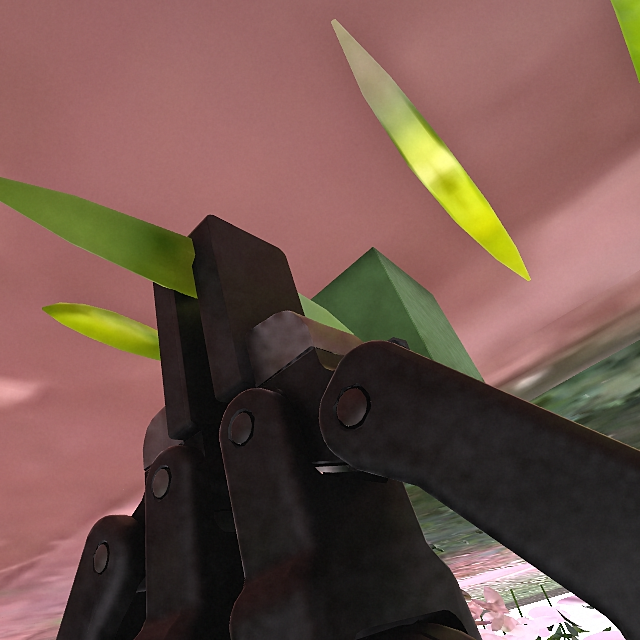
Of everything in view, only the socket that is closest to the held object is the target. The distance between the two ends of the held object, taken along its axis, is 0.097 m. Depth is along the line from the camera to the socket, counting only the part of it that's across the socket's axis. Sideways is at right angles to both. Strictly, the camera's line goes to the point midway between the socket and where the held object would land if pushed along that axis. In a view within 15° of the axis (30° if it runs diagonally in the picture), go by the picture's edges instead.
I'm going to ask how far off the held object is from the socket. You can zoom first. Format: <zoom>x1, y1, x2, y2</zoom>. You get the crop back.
<zoom>260, 270, 430, 440</zoom>
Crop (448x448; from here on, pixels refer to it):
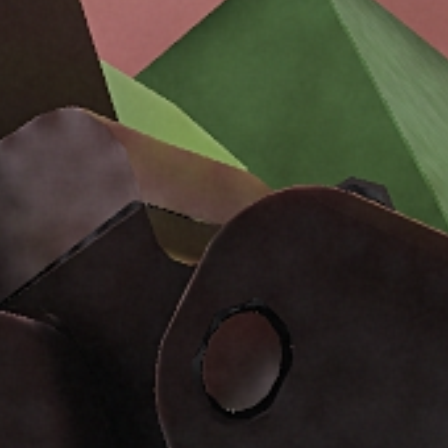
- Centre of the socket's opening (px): (347, 229)
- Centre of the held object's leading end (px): (245, 173)
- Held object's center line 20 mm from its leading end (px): (128, 125)
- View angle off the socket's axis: 38°
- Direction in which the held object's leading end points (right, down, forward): [0.62, 0.26, 0.74]
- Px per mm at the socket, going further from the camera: 6.8
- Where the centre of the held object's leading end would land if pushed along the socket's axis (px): (337, 224)
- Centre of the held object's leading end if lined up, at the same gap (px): (255, 178)
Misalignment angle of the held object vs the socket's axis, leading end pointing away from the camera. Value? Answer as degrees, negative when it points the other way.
5
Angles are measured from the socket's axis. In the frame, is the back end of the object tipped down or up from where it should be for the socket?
down
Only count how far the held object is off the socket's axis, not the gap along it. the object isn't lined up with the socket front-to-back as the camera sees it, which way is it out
back, away from the camera
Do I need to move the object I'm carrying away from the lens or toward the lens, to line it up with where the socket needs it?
I need to move it toward the lens.
